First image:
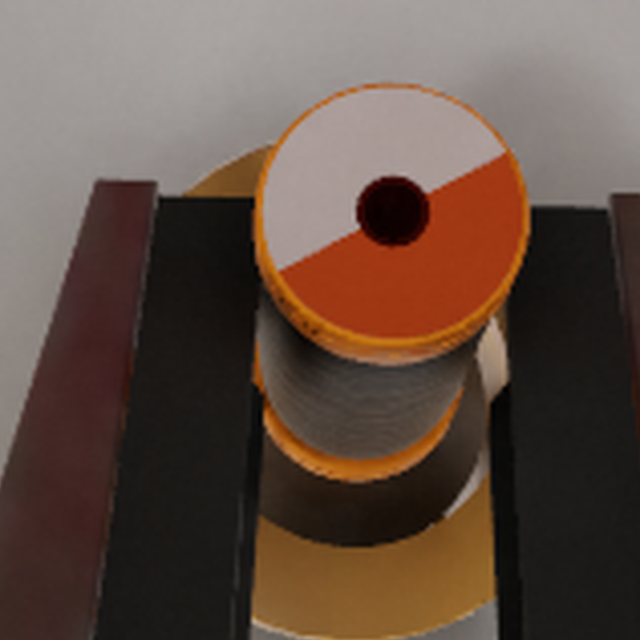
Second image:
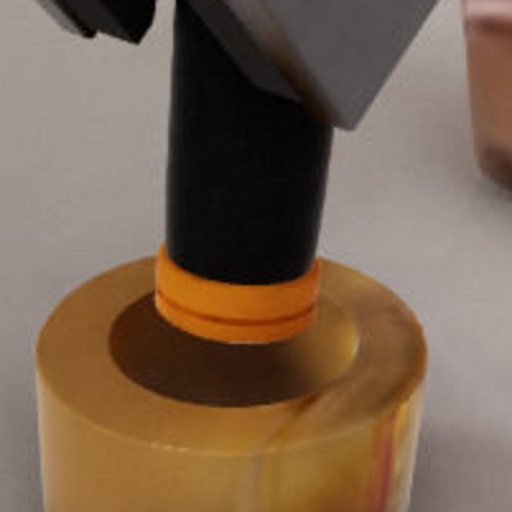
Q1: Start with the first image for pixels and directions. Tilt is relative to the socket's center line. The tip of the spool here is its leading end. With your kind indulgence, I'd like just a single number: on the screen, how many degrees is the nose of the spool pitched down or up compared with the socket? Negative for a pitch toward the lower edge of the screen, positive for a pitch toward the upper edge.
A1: -5°
